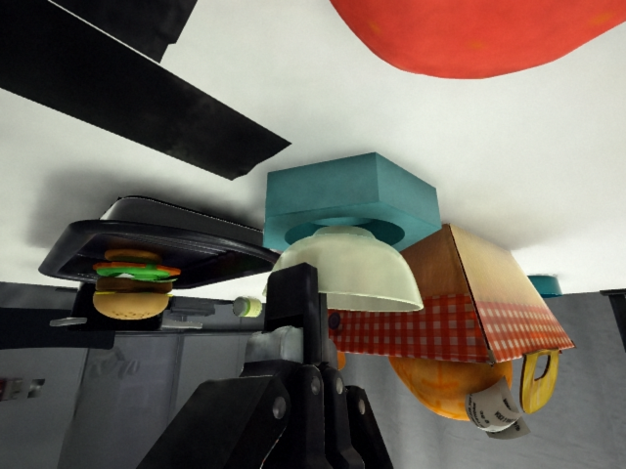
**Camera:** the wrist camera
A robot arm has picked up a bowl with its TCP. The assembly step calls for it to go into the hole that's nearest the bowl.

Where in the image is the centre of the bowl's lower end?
(344, 235)
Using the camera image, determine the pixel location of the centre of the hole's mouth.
(343, 239)
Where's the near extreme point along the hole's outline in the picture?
(342, 217)
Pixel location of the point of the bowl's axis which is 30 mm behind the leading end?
(341, 288)
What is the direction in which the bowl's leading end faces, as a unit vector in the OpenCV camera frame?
[0.09, -0.95, 0.31]
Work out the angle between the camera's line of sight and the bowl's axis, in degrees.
72°
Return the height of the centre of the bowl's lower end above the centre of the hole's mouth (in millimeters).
4 mm
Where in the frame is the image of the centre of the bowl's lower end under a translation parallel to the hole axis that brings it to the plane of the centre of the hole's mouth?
(343, 227)
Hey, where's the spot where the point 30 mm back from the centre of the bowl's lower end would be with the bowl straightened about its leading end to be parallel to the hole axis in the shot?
(345, 288)
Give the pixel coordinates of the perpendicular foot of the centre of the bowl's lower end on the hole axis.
(343, 245)
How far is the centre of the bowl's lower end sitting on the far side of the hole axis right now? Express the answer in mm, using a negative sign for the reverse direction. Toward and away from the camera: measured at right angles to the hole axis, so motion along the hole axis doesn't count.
-21
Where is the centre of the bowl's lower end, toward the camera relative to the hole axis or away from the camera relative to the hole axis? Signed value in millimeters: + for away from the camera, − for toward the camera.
-21
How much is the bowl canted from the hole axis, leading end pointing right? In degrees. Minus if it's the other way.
5
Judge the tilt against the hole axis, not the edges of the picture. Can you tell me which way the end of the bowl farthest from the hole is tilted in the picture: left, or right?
Left
